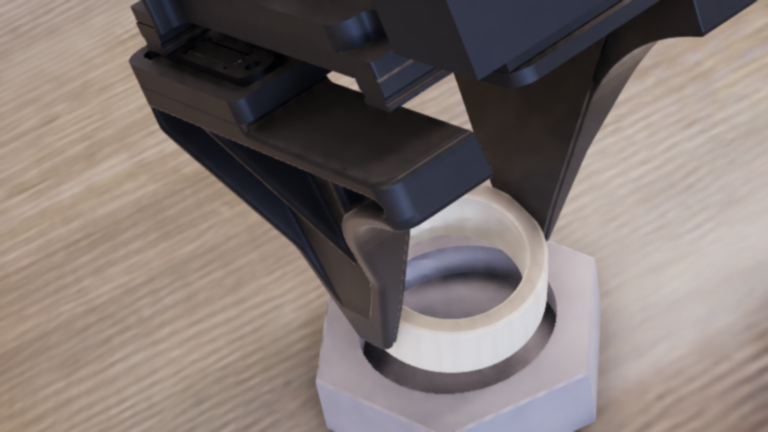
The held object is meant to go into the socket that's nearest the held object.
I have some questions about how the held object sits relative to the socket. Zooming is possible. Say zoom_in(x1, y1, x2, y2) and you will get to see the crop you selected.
zoom_in(200, 42, 590, 432)
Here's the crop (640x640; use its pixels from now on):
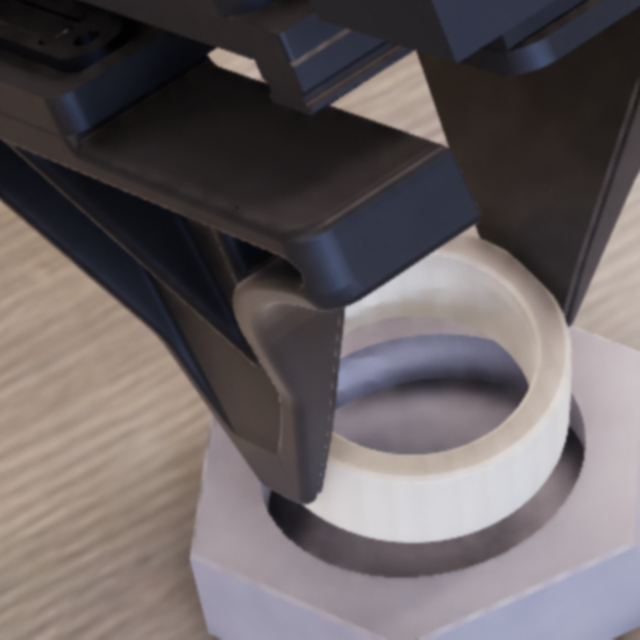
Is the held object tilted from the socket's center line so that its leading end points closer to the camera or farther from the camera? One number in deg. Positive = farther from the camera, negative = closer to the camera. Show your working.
If it were straight, the held object would be seen about 44° from end-on
It's seen about 35° from end-on
Its tail end leans 44 - 35 = 9° closer to the camera, so its leading end points farther from the camera
So: 9
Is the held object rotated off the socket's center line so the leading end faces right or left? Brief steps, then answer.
Leading end at [414, 413]
10 mm back along its center line: [413, 370]
If it were straight, that would be at [404, 362]
The difference has a component of 7.4 px right
At about 7.46 px/mm, that's 7.4 / 7.46 = 1.0 mm
Its tail end leans asin(1.0 / 10) = 6° that way, so its leading end points left
So: left
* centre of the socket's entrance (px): [421, 452]
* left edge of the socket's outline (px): [258, 483]
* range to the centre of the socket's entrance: 57.5 cm
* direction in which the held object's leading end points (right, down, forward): [0.03, 0.60, 0.80]
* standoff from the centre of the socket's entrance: 7.8 mm
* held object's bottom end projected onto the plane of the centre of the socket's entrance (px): [421, 452]
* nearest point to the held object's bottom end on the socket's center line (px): [413, 413]
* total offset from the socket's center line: 0.0 mm
